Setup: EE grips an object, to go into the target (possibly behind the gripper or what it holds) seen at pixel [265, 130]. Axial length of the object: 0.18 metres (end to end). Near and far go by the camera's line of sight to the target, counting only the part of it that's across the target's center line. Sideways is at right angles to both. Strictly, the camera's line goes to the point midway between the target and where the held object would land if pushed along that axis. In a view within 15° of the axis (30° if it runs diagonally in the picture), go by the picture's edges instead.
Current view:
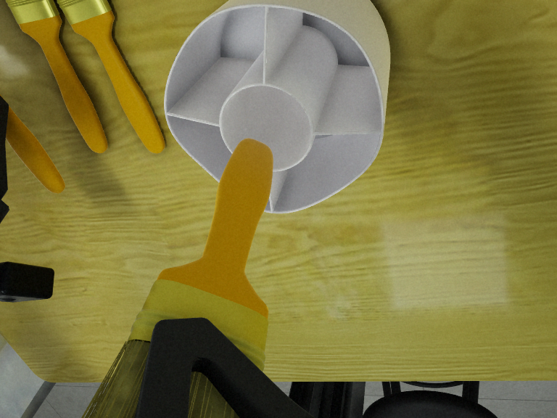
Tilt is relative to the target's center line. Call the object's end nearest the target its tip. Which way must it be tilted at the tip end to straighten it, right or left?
right

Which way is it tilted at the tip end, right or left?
left

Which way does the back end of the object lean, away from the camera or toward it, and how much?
Toward the camera, 7 degrees.

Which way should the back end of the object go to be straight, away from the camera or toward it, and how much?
Away from the camera, 7 degrees.

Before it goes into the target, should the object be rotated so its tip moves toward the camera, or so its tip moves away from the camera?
It should be rotated so its tip moves toward the camera.
